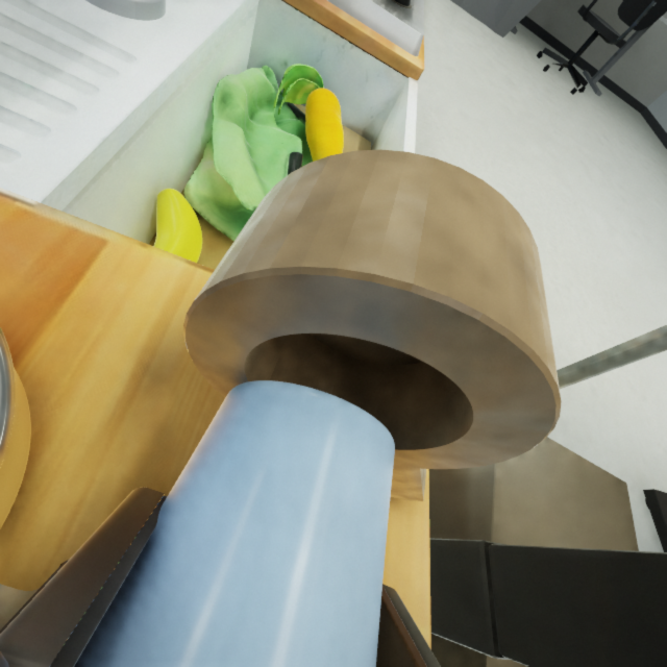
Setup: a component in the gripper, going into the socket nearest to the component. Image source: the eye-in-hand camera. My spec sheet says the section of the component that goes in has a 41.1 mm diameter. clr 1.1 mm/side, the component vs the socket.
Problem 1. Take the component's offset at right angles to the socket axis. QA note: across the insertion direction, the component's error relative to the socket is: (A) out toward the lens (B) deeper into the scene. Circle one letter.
B
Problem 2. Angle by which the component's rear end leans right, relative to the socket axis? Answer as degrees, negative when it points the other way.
-1
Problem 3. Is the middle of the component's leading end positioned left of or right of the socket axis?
left
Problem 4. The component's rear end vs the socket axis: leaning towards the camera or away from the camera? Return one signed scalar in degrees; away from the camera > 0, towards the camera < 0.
1
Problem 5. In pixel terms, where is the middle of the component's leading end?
[310, 422]
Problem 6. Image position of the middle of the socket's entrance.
[351, 404]
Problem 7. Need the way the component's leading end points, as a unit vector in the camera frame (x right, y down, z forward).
[0.26, -0.78, 0.56]
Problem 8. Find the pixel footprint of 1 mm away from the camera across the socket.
2.2
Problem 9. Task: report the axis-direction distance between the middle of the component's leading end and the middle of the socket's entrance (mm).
1.1
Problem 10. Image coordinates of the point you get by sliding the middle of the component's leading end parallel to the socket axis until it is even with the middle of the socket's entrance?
[312, 417]
